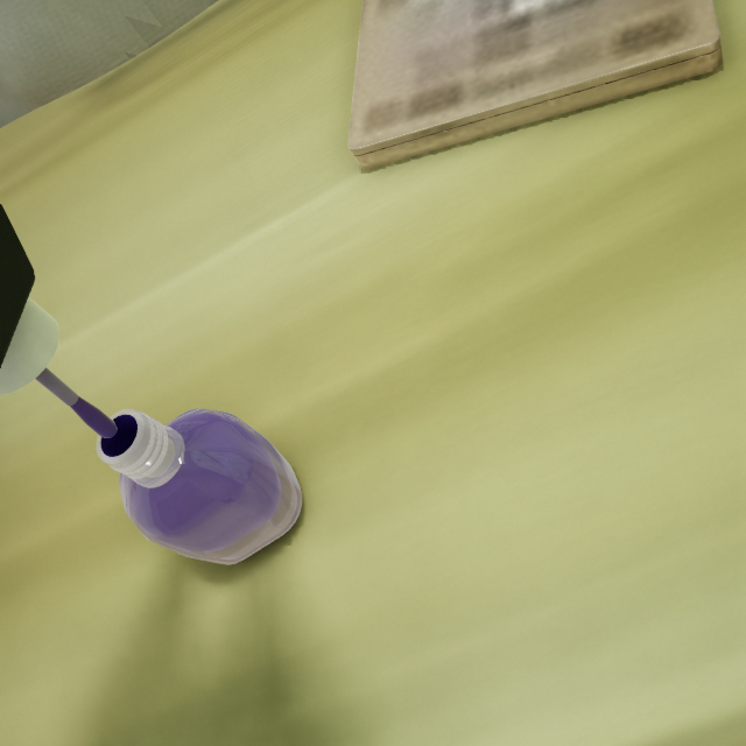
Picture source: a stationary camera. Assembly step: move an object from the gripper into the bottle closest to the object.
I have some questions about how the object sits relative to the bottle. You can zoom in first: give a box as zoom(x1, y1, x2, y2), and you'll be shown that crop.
zoom(0, 290, 220, 510)
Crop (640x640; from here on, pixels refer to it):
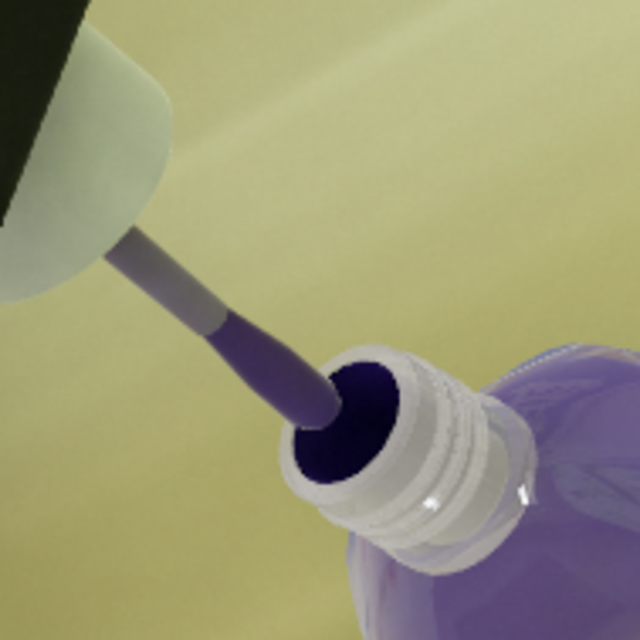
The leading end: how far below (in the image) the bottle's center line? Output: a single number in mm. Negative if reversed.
0.2
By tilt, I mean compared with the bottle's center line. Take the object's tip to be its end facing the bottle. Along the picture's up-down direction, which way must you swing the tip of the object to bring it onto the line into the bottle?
Upward
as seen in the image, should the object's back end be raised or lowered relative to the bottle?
it should be lowered.
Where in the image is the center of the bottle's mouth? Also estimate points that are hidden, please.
[344, 421]
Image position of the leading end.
[322, 412]
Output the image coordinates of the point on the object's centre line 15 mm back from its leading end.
[185, 297]
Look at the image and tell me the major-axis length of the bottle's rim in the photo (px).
131
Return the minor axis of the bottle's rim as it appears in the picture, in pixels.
88
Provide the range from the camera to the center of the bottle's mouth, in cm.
17.6 cm
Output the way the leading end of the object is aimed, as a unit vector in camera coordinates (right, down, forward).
[0.34, 0.55, 0.76]
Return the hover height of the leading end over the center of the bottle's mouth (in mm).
2.1
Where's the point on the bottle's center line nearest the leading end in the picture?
[324, 409]
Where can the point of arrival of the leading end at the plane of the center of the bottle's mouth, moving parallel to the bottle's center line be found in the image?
[343, 423]
